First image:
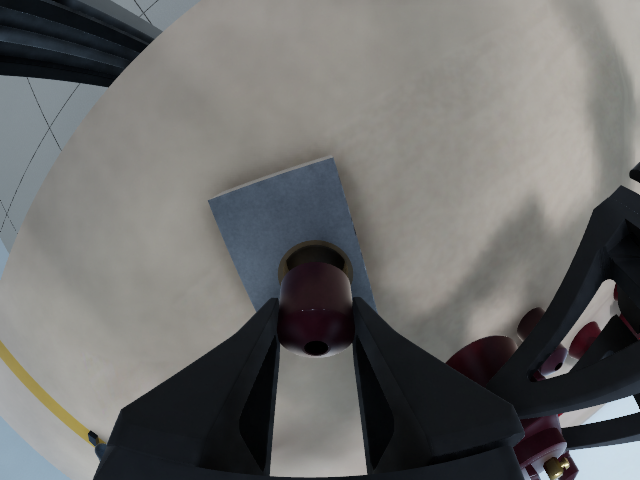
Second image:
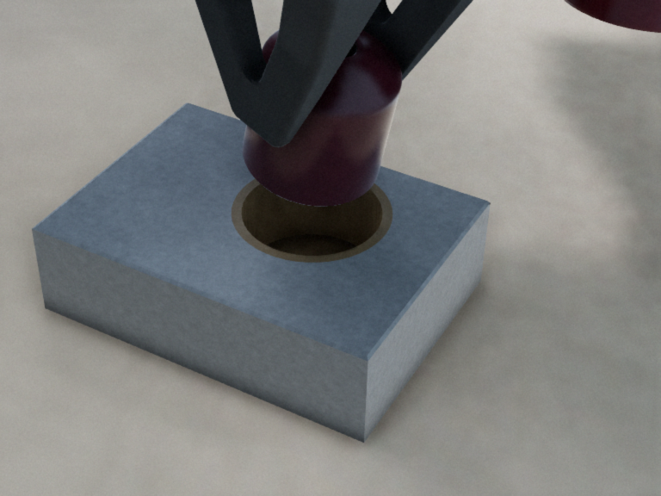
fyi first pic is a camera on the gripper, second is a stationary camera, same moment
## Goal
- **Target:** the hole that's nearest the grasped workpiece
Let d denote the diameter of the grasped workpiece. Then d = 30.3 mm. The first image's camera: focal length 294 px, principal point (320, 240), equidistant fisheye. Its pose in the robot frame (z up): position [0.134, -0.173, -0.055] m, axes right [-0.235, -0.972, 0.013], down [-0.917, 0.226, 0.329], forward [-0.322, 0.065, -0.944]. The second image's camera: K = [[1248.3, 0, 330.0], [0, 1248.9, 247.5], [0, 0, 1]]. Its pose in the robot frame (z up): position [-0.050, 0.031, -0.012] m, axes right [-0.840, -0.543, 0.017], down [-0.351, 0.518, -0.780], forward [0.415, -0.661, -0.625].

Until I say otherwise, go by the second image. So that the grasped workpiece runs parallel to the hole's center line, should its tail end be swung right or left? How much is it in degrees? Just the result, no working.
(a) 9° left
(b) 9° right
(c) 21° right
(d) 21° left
a

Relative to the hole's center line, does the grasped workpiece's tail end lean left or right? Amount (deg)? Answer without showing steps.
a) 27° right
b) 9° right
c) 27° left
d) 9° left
b

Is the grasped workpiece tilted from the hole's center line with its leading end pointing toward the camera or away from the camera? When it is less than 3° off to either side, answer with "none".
Away

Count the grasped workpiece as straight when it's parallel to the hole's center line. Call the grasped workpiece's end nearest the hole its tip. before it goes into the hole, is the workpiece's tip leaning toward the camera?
no
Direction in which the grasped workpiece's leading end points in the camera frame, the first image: [-0.02, -0.53, 0.85]
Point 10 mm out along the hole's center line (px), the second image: (312, 175)
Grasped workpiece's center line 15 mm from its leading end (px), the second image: (322, 105)
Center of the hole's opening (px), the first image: (315, 275)
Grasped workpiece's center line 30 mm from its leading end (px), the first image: (316, 344)

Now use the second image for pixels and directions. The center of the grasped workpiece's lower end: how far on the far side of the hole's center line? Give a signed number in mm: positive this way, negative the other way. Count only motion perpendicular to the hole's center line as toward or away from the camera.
0
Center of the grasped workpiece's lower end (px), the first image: (315, 289)
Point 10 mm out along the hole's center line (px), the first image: (315, 285)
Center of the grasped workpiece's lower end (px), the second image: (311, 156)
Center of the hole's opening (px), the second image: (312, 211)
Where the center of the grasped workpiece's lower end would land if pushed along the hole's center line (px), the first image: (315, 274)
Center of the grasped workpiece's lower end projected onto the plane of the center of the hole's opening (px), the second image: (310, 210)

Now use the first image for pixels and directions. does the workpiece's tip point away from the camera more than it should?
no

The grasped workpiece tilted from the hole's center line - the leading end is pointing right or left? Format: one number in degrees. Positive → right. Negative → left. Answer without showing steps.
0
